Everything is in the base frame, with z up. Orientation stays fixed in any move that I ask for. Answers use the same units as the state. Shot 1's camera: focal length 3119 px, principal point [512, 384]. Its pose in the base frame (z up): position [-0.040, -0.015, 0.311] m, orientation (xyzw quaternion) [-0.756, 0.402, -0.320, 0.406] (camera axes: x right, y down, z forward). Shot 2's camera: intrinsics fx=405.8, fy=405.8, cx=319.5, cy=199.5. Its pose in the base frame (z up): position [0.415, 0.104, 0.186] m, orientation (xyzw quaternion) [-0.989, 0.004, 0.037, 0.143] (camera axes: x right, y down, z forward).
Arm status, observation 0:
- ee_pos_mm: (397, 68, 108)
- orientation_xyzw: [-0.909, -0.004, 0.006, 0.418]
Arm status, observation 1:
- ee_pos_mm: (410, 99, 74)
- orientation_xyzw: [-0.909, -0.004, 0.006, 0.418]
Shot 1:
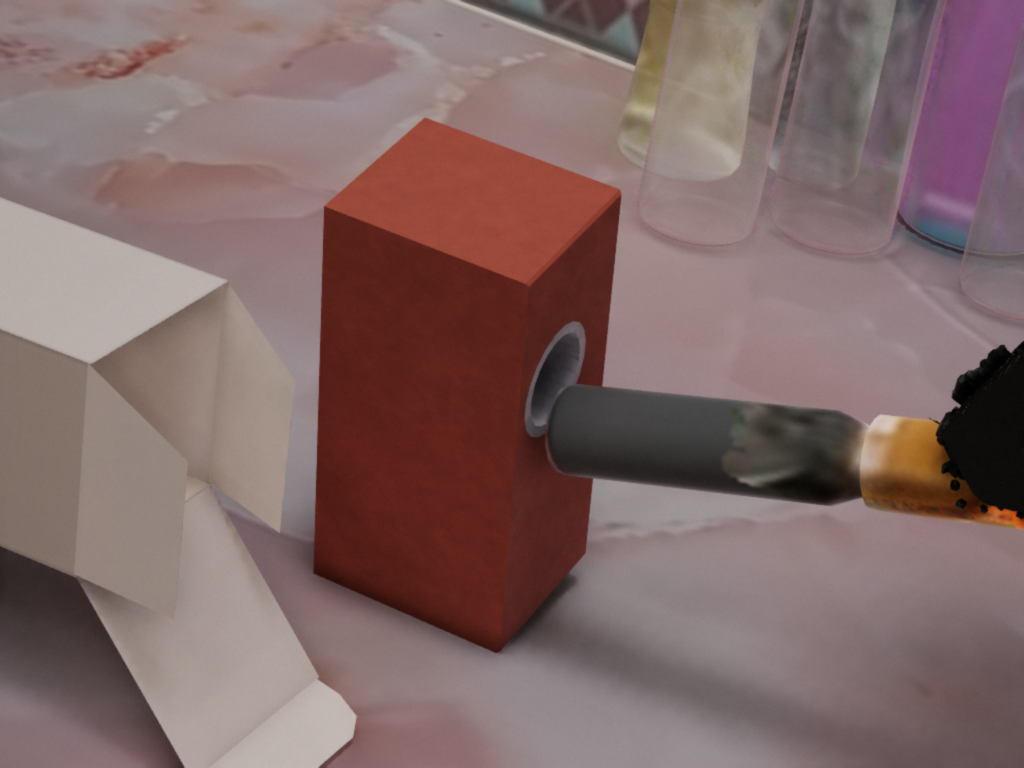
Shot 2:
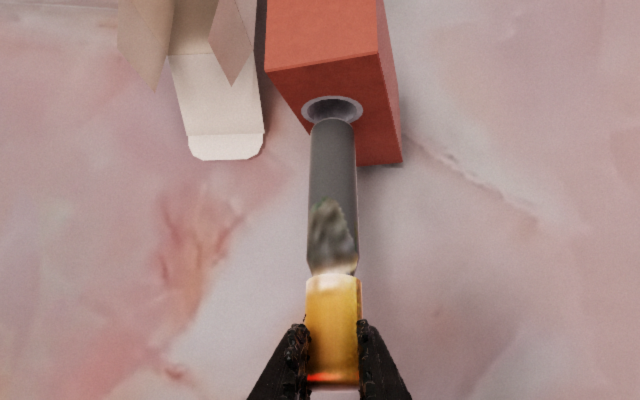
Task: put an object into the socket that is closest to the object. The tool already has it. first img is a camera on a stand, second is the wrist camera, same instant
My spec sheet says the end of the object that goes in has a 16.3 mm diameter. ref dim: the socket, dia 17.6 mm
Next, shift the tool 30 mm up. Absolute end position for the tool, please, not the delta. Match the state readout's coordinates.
(410, 99, 104)
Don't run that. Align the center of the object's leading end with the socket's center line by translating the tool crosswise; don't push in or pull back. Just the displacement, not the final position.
(0, 0, 8)
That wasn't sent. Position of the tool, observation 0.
(397, 68, 108)
